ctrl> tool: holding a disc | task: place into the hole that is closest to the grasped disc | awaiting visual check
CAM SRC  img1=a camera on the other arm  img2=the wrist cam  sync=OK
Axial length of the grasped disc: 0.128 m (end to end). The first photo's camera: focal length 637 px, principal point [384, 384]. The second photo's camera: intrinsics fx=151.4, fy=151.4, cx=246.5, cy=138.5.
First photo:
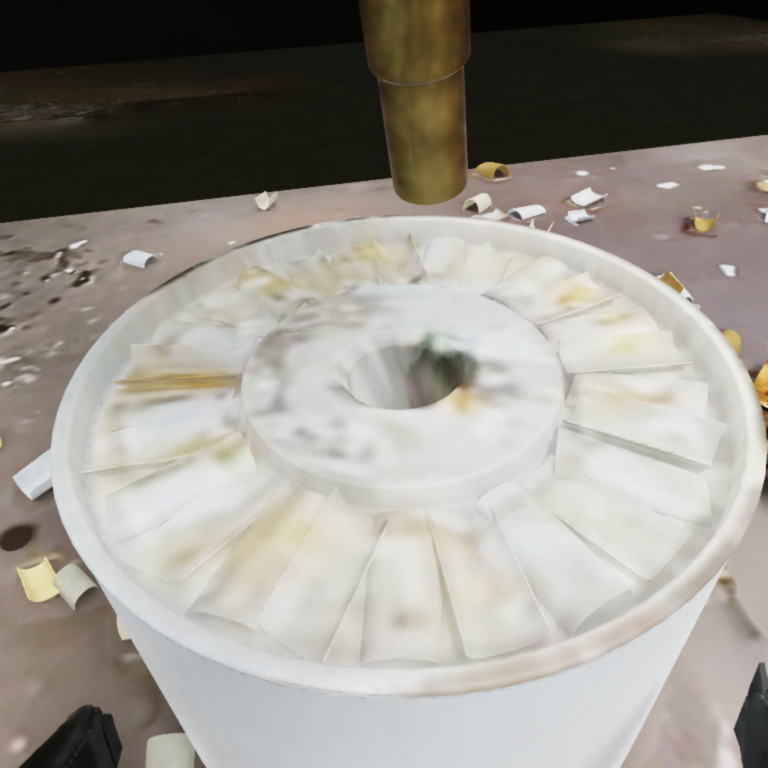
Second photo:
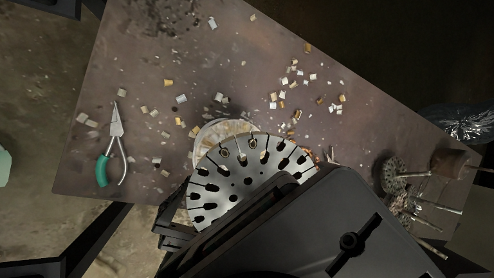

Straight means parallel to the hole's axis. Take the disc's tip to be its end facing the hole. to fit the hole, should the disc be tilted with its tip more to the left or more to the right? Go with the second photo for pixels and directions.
left

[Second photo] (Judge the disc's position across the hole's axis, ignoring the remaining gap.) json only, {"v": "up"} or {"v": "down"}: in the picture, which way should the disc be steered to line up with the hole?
{"v": "down"}

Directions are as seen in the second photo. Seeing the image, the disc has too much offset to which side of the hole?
The right

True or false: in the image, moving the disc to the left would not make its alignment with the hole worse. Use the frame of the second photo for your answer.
True

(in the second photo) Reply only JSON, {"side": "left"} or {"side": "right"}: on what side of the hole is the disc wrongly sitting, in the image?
{"side": "right"}

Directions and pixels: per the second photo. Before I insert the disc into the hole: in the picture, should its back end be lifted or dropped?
Lifted

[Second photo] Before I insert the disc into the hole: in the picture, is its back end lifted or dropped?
Dropped
